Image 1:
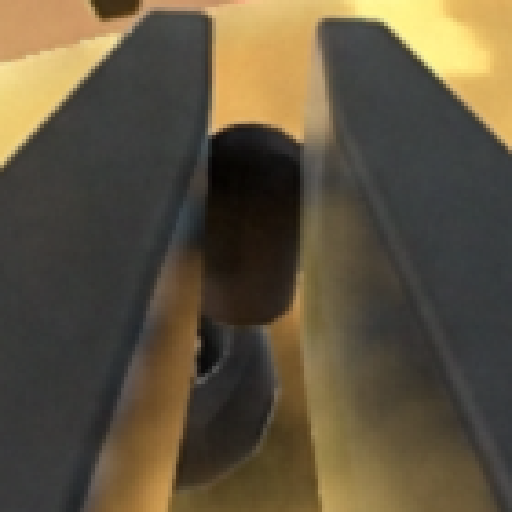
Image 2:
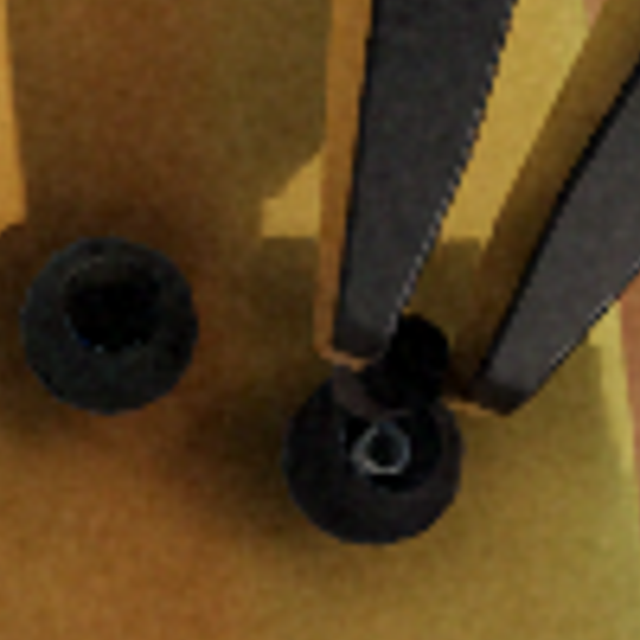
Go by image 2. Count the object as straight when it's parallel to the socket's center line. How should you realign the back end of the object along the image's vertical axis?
Tilt it up

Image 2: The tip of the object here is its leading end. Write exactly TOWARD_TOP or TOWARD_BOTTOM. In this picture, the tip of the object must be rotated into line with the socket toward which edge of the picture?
TOWARD_BOTTOM

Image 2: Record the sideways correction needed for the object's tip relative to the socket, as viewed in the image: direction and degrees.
Left, 4°

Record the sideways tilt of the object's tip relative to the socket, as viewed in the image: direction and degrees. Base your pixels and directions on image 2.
Right, 4°

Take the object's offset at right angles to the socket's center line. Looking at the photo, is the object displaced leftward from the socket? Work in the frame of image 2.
Yes

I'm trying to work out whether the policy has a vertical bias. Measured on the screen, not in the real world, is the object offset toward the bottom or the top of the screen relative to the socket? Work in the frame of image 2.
Top
